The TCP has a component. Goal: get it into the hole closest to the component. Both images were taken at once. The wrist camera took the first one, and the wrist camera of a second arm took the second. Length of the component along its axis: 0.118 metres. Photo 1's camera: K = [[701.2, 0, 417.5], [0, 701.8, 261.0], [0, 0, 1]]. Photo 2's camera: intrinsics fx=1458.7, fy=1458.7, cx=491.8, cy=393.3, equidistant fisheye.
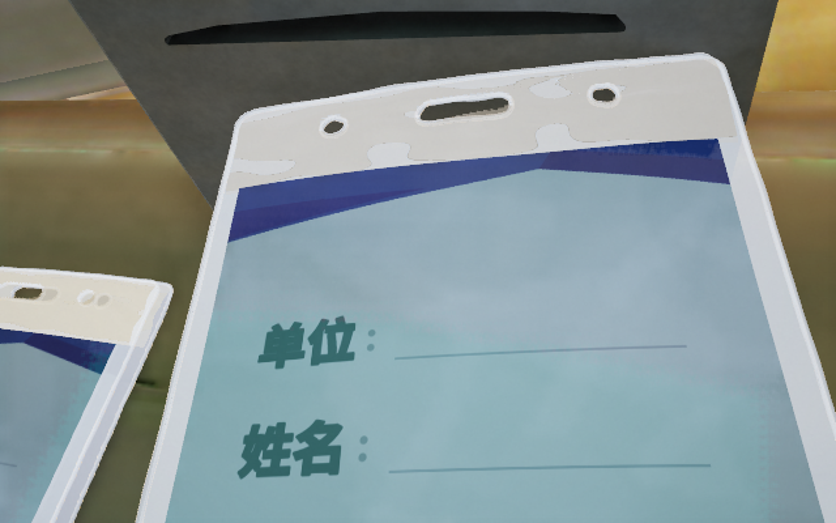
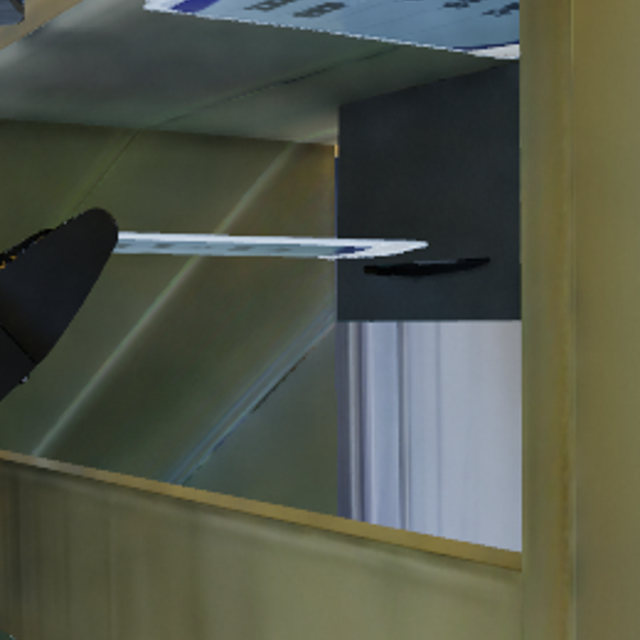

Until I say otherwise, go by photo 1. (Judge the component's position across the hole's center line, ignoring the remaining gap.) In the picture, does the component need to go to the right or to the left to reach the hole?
It needs to go to the left.
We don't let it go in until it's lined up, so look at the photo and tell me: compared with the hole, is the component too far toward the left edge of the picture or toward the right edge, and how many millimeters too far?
Toward the right edge, 16.1 mm
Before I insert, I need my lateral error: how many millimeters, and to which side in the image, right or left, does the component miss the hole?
16.1 mm, right
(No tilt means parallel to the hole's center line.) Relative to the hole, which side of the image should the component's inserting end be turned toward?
Right
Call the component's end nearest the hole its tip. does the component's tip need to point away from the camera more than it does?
no
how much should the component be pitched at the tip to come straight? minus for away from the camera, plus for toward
+3.5°
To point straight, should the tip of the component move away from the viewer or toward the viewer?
toward
